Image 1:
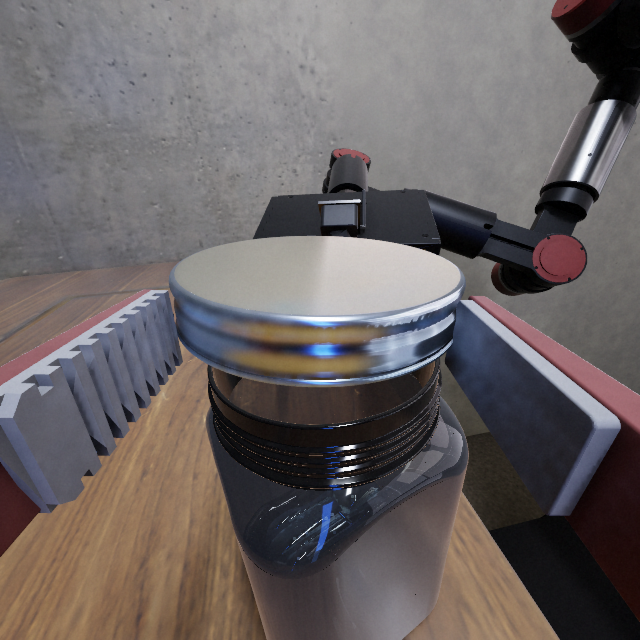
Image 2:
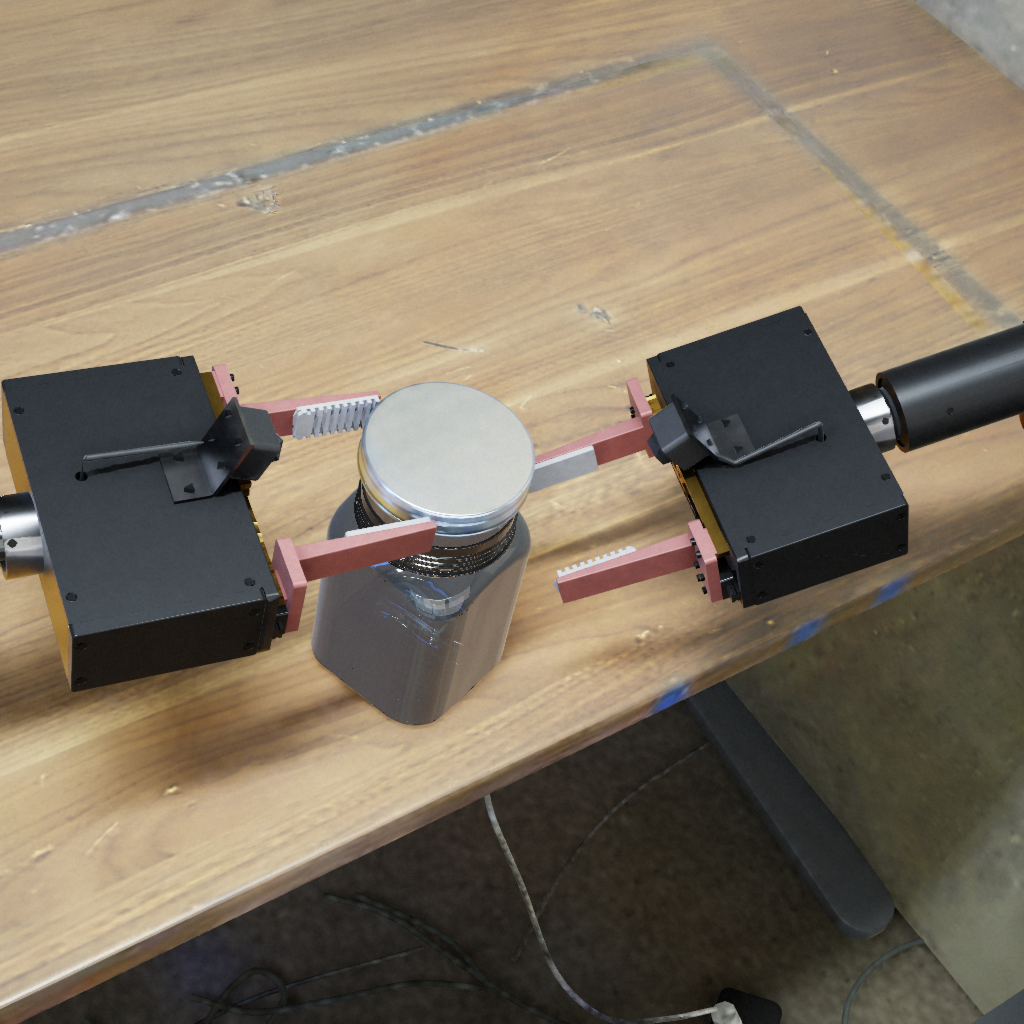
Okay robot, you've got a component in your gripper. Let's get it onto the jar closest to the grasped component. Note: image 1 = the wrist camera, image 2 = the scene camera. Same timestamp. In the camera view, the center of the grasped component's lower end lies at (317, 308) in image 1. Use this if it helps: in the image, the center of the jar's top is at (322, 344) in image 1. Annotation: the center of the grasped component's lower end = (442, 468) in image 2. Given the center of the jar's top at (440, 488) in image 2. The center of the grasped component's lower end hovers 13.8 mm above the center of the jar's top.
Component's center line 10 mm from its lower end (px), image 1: (318, 278)
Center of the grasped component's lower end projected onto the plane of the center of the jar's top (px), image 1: (320, 345)
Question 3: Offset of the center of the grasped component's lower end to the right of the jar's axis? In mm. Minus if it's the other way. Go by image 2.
-1.0
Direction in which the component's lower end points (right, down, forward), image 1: [-0.01, 0.90, 0.43]
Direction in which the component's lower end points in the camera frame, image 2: [-0.20, 0.60, 0.77]
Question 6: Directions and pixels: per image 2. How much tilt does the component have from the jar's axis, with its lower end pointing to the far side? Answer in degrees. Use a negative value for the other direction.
3
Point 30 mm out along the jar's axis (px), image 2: (449, 445)
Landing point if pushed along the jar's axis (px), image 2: (438, 487)
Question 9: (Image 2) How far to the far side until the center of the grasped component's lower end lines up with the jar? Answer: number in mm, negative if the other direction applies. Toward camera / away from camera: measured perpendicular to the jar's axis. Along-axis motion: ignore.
-0.2
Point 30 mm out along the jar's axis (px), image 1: (317, 258)
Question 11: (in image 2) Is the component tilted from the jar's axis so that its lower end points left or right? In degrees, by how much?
Left, 2 degrees
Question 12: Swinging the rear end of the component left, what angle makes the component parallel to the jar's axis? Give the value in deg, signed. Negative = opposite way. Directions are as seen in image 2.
2
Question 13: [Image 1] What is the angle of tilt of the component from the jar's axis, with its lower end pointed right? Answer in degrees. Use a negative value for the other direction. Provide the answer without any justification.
-4
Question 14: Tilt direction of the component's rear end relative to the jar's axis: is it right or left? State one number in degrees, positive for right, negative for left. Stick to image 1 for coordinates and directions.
4
